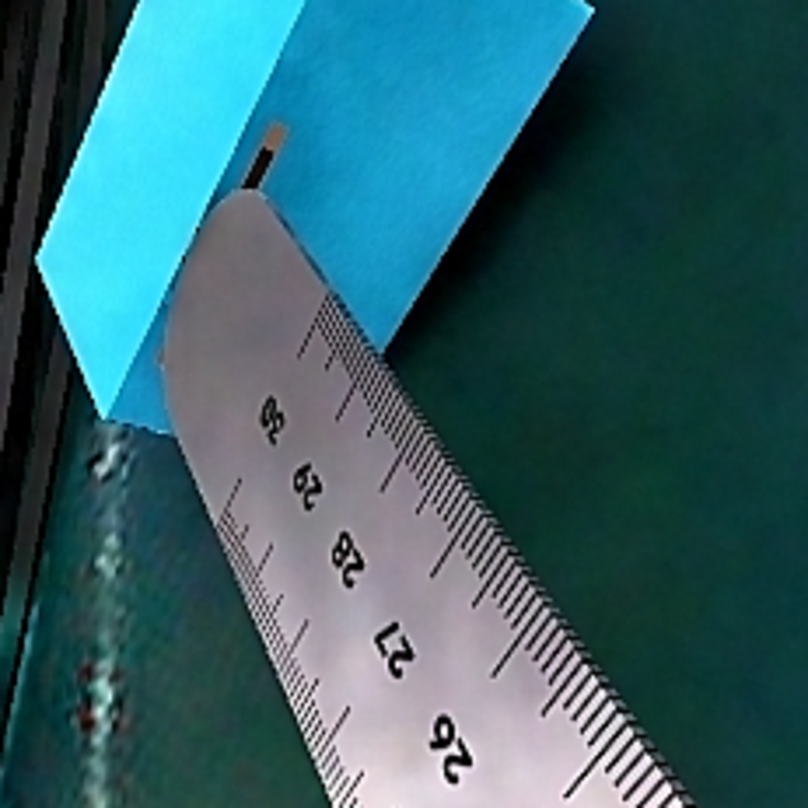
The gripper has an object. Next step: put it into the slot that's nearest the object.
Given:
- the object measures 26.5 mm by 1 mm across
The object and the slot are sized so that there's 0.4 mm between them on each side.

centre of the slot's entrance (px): (218, 252)
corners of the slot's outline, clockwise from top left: (262, 147), (275, 153), (178, 346), (166, 343)
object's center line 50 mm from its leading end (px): (340, 544)
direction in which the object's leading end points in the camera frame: [-0.40, -0.67, 0.62]
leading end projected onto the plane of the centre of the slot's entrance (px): (166, 224)
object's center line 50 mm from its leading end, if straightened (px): (363, 570)
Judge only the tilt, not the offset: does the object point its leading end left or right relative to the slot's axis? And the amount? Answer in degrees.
right, 1°
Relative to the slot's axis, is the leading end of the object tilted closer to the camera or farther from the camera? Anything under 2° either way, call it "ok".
farther
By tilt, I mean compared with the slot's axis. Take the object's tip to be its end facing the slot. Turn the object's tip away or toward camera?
toward
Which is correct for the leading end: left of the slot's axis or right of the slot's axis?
left
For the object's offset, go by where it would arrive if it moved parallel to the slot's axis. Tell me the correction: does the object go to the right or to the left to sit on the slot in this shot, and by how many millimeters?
To the right, 3 millimeters
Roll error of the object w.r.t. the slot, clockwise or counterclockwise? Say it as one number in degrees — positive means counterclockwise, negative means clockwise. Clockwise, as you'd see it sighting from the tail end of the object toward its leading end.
+3
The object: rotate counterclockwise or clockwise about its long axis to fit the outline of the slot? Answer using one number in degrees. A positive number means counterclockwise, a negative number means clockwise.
-3
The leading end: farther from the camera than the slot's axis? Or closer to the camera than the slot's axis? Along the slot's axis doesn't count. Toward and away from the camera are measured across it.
closer
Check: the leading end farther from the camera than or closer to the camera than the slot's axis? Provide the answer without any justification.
closer
